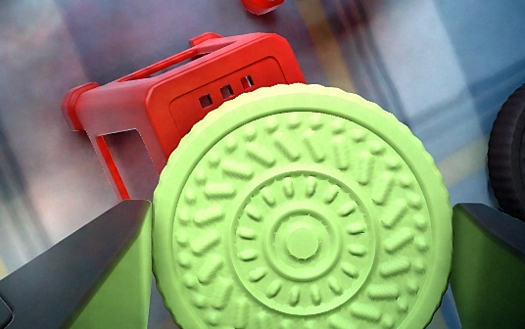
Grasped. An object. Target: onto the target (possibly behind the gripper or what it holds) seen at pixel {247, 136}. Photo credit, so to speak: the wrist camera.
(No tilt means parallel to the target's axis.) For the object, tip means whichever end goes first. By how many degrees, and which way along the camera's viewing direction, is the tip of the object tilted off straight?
20.5° away from the camera
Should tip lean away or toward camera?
toward
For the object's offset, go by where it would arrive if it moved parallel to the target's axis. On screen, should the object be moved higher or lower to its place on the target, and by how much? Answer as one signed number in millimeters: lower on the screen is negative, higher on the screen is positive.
+15 mm
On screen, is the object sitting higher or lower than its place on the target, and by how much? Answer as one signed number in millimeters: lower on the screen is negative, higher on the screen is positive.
-15 mm
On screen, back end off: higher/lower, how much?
Lower, 9.6°
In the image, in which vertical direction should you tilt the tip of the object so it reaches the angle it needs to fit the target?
Down
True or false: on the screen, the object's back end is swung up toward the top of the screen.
False
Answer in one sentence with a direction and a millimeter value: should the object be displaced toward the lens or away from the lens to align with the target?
It should be displaced 4 mm toward the lens.
